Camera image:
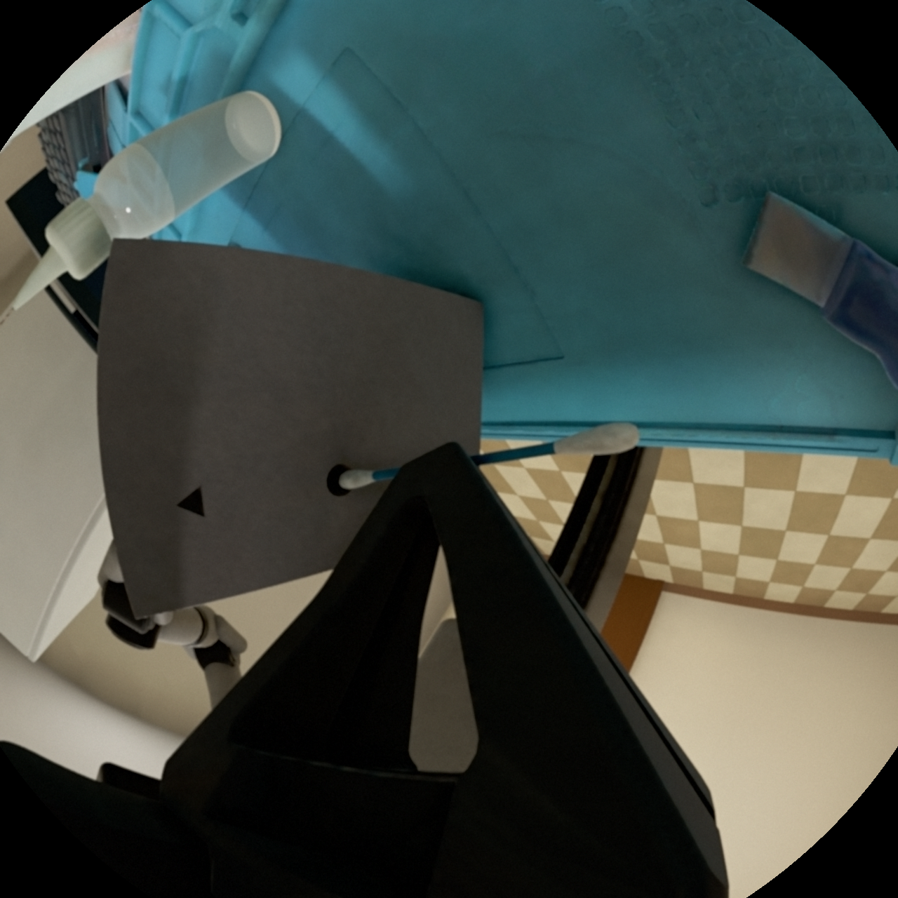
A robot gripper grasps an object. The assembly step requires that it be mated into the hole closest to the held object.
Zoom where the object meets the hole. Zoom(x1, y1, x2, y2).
zoom(320, 440, 450, 570)
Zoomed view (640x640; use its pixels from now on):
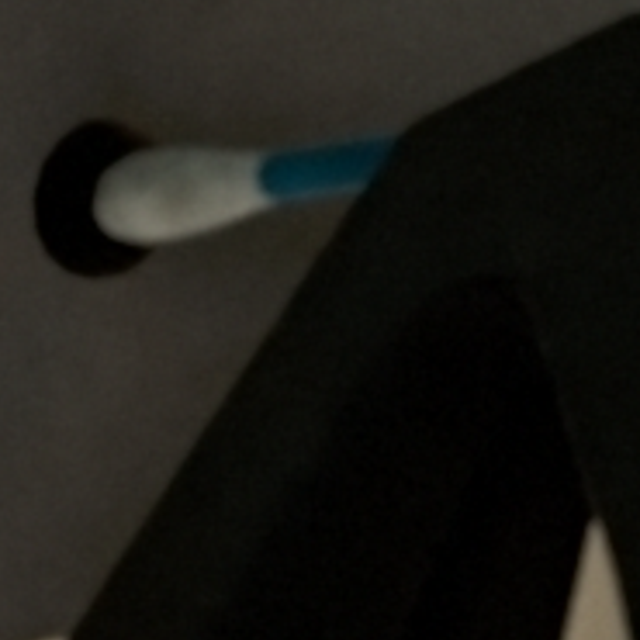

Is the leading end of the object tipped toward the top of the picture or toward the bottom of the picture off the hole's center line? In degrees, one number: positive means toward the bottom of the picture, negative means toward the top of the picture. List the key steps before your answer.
Leading end at (109, 202)
20 mm back along its center line: (347, 167)
If it were straight, that would be at (320, 277)
The difference has a component of 113.2 px toward the top of the picture
At about 20.9 px/mm, that's 113.2 / 20.9 = 5.4 mm
Its back end leans asin(5.4 / 20) = 16° that way, so its leading end points toward the bottom of the picture
Answer: 16

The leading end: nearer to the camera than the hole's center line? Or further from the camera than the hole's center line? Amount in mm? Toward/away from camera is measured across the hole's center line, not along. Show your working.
Leading end at (109, 202), hole at (104, 200)
Gap along the axis ≈ 0.3 mm
Pushed straight in, it lands at (107, 201)
Its miss has a component of 3.2 px further from the camera
Scale that way ≈ 15.03 px/mm
Offset = 3.2 / 15.03 = 0.2 mm
Answer: Further, 0.2 mm

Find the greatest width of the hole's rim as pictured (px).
164 px

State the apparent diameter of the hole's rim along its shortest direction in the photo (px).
137 px
